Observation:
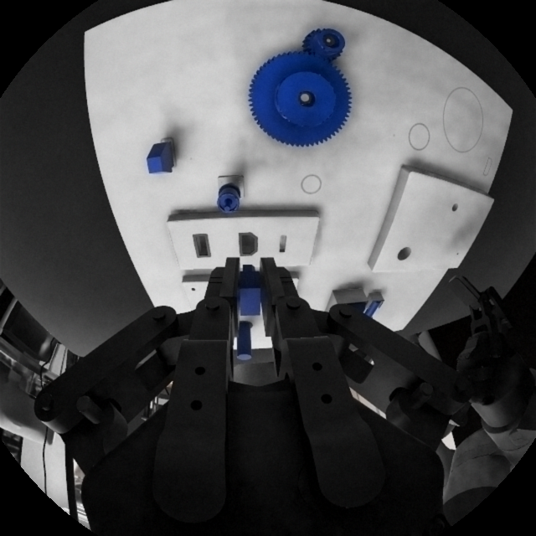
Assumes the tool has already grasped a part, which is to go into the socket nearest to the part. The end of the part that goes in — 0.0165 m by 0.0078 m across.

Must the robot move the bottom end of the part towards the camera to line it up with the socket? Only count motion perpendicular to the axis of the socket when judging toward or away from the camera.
No
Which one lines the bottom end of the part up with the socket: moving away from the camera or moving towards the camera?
Away
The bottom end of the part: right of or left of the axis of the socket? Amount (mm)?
Left, 1 mm
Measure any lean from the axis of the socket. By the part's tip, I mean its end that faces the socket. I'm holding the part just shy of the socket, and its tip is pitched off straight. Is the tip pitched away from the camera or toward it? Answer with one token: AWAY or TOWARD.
AWAY
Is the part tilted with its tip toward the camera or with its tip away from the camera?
It's tilted 8° with its tip away from the camera.
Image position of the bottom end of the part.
[248, 275]
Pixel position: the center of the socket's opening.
[248, 244]
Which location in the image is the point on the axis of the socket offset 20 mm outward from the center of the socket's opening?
[249, 261]
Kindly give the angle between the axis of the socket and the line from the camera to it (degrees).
37 degrees
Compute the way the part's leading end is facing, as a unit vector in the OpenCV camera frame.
[-0.10, -0.57, 0.81]
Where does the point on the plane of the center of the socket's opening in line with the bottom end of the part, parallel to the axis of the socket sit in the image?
[247, 241]
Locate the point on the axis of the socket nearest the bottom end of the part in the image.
[249, 279]
